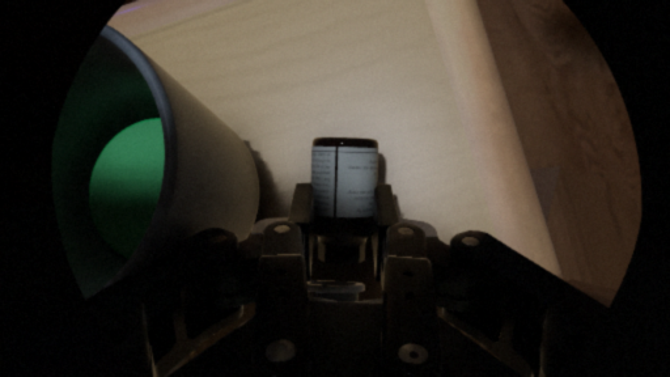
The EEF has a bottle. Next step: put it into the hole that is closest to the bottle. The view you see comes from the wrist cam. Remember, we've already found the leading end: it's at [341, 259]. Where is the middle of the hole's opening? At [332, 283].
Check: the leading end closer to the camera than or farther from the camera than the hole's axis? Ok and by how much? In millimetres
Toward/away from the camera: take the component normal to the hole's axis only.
Can't tell exactly from this view: probably between 5.0 mm closer and 20.0 mm farther. I'd look again from closer, or from another side.
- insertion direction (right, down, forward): [-0.02, 0.99, -0.11]
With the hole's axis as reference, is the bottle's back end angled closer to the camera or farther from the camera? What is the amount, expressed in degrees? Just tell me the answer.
11° closer
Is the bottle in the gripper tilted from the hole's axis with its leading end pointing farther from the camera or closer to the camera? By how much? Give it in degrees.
11° farther
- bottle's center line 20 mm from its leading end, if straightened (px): [342, 208]
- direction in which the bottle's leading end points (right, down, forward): [-0.03, 1.00, 0.07]
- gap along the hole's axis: 9.2 mm
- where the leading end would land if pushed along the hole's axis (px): [341, 283]
